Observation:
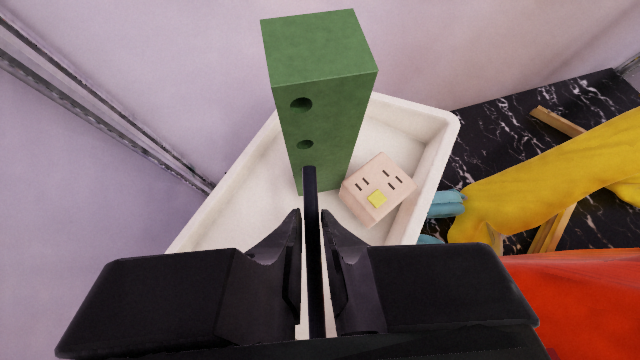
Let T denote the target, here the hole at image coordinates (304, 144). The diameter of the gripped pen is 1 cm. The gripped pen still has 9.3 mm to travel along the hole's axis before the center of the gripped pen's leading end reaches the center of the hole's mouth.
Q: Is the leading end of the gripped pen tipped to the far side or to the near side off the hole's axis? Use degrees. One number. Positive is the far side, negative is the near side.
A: -4.5
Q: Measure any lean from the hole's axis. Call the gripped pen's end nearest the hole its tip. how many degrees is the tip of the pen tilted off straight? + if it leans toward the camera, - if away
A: +4.5°
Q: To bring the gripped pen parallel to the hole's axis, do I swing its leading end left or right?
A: left
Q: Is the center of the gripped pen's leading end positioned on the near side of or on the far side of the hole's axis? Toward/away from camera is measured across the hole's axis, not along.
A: far side
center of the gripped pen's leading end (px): x=309, y=167
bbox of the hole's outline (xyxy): [296, 139, 313, 149]
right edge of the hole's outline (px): x=313, y=142
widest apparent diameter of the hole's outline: 18 px
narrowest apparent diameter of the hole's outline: 9 px
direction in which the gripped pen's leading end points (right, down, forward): [-0.06, -0.96, 0.29]
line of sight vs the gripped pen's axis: 69.9°
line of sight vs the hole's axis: 59.2°
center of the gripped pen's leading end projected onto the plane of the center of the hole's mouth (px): x=306, y=156
